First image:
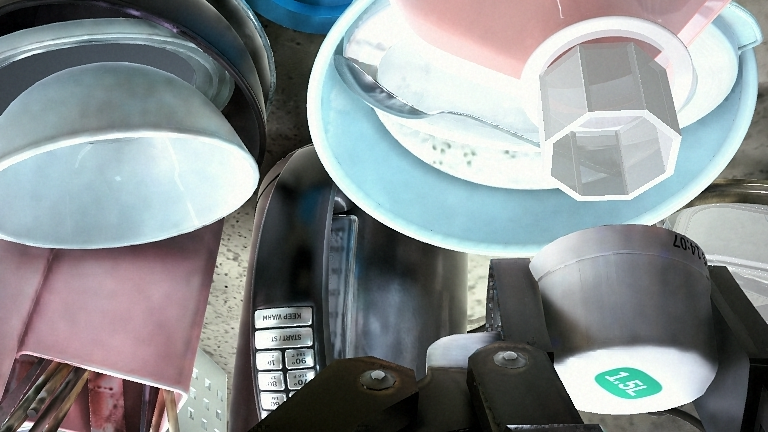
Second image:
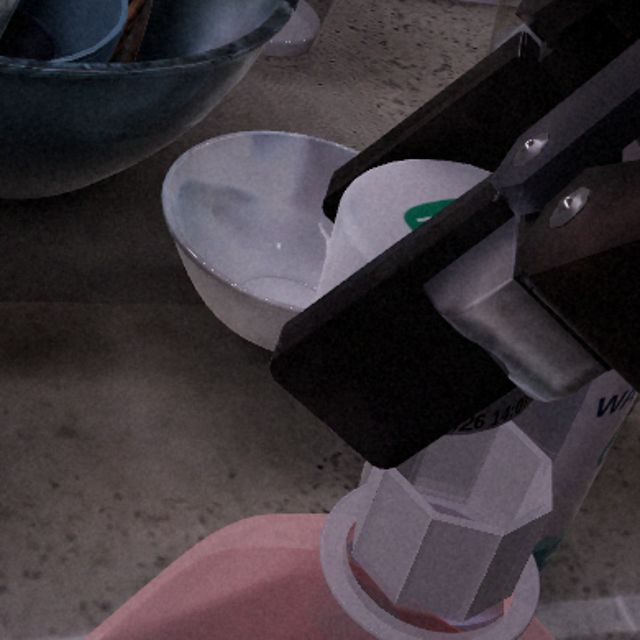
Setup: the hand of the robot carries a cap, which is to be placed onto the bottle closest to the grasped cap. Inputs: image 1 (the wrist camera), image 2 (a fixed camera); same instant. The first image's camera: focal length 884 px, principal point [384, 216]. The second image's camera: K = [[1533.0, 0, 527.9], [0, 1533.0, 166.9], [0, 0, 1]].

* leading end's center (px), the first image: [615, 269]
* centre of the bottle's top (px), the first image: [610, 158]
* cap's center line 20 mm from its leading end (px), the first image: [627, 372]
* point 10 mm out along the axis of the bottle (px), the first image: [616, 199]
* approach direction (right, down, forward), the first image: [0.05, -0.77, 0.64]
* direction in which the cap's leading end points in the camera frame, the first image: [0.05, -0.83, 0.55]
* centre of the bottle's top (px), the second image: [470, 464]
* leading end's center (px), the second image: [425, 354]
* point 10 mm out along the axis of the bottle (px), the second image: [492, 412]
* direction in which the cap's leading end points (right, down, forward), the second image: [-0.23, 0.83, 0.52]
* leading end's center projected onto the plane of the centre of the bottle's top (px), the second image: [390, 444]
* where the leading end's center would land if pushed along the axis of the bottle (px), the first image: [604, 199]
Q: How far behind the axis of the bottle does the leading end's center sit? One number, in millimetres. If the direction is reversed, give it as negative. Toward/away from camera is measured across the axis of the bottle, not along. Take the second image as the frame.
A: -2.6
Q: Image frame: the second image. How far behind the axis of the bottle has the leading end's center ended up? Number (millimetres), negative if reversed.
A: -2.6
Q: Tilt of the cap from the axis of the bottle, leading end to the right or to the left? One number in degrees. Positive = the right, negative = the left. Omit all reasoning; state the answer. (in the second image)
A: 6
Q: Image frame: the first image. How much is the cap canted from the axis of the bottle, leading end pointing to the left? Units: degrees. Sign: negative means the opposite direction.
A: -2
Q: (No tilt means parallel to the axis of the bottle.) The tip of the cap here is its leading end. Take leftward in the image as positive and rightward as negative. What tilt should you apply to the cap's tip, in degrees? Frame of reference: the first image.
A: 2°
